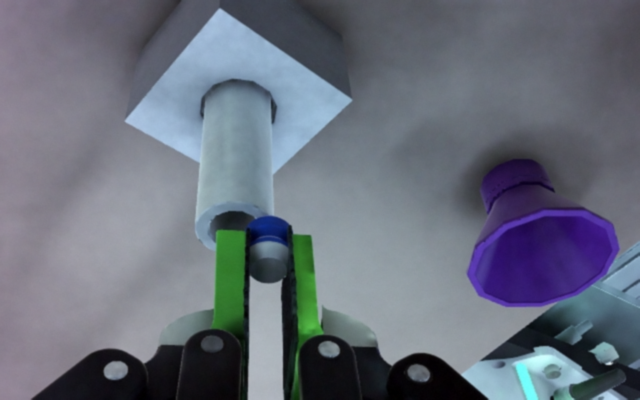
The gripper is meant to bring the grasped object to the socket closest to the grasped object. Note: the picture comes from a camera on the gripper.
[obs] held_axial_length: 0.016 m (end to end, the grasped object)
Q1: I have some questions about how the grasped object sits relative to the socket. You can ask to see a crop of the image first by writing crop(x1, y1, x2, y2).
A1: crop(190, 120, 390, 320)
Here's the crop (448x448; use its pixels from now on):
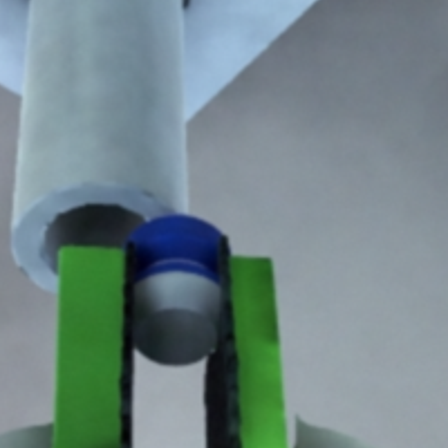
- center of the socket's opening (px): (100, 246)
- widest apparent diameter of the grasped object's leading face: 96 px
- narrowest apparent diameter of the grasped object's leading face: 71 px
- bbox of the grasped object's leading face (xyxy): [128, 206, 224, 277]
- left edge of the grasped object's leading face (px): (128, 241)
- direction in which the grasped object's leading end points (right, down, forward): [-0.05, -0.64, 0.76]
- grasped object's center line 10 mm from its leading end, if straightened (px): (178, 304)
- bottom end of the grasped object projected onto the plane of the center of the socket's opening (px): (176, 216)
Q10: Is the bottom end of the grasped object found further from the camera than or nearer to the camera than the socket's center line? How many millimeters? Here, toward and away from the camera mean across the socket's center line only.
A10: nearer, 5.4 mm
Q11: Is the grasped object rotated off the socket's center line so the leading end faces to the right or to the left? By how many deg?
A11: right, 1 deg
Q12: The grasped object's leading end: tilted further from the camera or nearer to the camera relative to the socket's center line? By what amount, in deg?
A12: further, 4 deg
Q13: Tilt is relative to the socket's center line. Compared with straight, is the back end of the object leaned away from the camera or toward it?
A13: Toward the camera
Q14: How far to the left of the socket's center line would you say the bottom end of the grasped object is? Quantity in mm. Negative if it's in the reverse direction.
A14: -9.4
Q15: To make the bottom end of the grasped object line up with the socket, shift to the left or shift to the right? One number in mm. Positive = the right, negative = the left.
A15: -9.4
